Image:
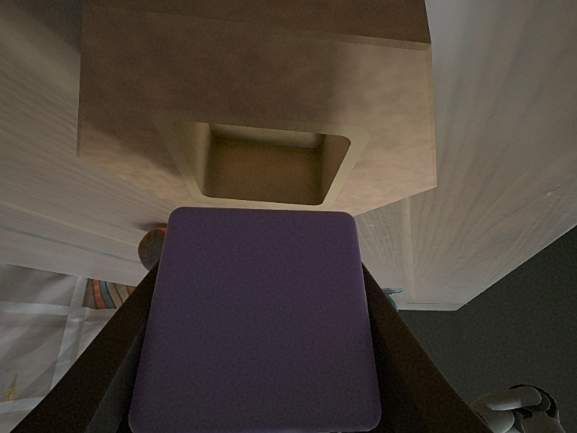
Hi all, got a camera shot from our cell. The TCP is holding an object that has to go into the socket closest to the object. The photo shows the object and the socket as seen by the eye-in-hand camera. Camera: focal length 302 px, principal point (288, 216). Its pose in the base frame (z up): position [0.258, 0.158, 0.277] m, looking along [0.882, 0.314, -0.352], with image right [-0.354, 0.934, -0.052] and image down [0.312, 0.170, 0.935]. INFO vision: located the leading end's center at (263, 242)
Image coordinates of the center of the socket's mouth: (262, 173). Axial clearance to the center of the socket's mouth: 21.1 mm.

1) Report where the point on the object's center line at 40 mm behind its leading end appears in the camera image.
(259, 412)

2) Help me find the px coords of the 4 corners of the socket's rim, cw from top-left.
(167, 119), (354, 136), (321, 206), (202, 196)

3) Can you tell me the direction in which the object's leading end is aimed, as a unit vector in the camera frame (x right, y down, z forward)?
[-0.01, -0.88, 0.48]

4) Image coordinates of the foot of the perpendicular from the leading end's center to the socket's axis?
(256, 240)

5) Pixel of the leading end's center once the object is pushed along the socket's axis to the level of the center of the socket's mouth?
(269, 175)

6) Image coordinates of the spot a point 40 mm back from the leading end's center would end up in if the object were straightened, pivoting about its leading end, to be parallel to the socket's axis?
(250, 408)

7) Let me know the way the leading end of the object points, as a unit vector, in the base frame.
[0.16, -0.01, -0.99]

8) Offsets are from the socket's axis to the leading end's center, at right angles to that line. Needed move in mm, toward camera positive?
1 mm

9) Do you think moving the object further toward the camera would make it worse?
No

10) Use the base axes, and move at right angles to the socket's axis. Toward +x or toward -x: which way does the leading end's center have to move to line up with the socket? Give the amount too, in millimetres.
0 mm

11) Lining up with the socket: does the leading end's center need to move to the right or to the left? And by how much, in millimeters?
Left, 2 mm

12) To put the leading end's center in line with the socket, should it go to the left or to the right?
Left

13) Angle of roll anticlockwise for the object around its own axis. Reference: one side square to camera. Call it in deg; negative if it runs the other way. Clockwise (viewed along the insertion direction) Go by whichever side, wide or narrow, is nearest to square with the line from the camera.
0

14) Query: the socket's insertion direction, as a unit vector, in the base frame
[0.00, 0.00, -1.00]

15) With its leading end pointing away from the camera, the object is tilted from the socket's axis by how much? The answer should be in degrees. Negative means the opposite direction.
9

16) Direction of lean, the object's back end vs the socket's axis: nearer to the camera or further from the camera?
Nearer

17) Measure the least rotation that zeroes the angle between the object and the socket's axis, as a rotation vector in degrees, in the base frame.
[1, 9, 0]
